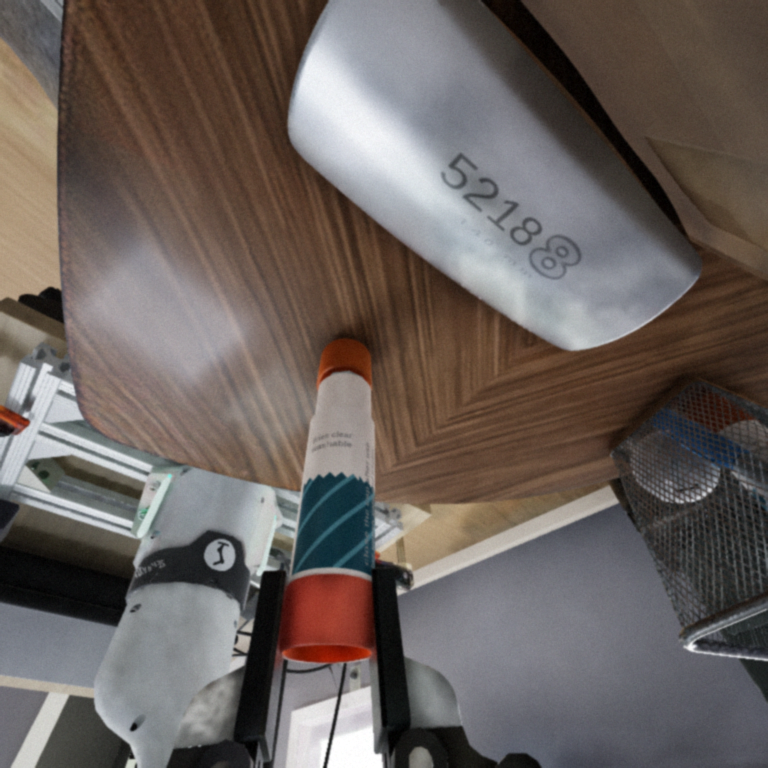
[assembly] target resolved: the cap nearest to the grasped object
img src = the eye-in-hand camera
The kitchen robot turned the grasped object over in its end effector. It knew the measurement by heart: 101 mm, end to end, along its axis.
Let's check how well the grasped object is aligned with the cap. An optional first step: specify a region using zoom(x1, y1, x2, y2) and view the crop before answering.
zoom(150, 320, 430, 600)
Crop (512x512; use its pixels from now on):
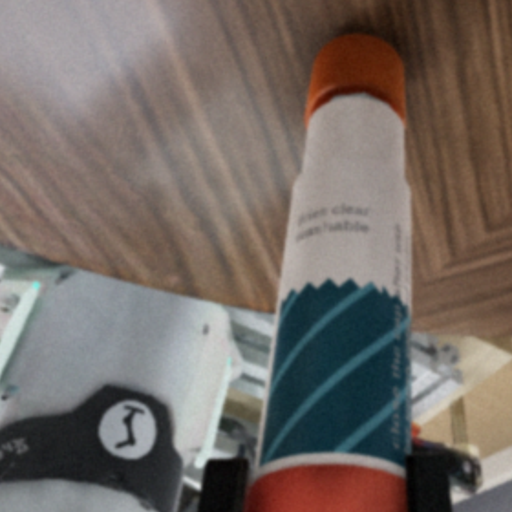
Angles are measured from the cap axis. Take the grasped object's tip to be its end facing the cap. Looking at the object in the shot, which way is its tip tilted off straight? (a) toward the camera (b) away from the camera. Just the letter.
a
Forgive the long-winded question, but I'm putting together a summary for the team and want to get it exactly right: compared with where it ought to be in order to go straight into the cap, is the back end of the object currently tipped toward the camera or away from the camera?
Away
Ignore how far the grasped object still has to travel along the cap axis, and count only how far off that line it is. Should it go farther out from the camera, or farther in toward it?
Farther out from the camera, 6.9 mm.
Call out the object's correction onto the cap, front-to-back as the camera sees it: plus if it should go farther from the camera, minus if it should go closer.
+6.9 mm
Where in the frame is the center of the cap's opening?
[355, 121]
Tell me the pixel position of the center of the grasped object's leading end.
[357, 119]
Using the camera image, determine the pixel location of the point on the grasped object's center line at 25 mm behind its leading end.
[351, 201]
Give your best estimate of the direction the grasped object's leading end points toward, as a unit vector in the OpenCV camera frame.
[-0.02, -0.72, 0.69]
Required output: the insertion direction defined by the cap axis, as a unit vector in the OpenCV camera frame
[-0.03, -0.62, 0.78]
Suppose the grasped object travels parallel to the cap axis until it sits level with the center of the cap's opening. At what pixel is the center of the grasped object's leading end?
[358, 100]
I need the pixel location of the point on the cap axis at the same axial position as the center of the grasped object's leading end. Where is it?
[353, 141]
